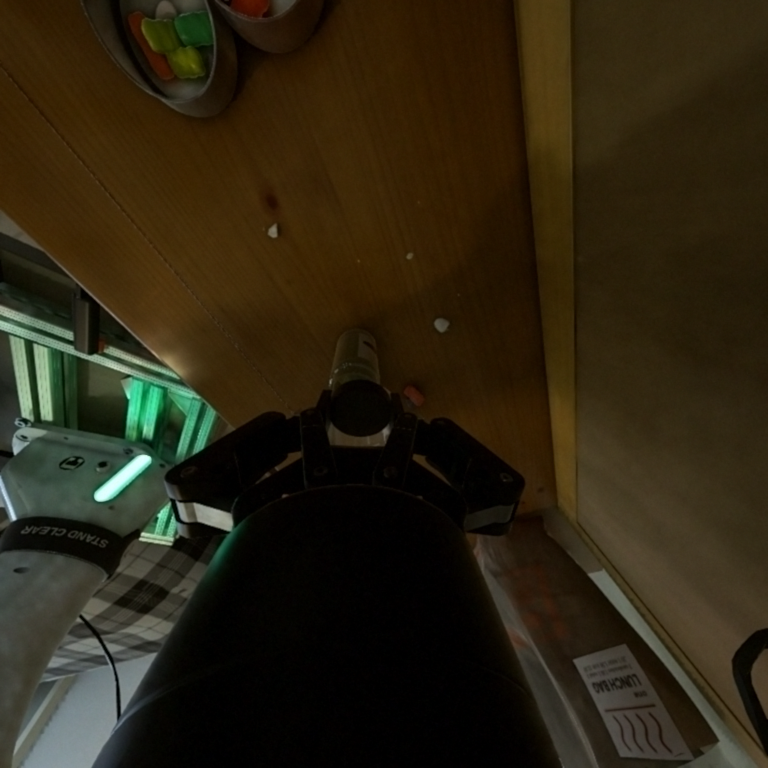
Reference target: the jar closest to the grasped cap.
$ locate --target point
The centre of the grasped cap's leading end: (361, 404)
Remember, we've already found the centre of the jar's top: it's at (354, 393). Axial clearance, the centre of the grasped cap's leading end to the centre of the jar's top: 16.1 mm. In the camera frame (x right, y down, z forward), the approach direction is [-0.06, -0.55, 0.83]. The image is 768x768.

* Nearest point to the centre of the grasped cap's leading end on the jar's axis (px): (353, 406)
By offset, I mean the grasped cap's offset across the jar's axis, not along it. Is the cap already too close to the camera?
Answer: Yes
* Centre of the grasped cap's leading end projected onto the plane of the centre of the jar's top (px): (361, 391)
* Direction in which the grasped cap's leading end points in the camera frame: [-0.04, -0.57, 0.82]
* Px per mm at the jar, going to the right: 1.3
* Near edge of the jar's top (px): (354, 372)
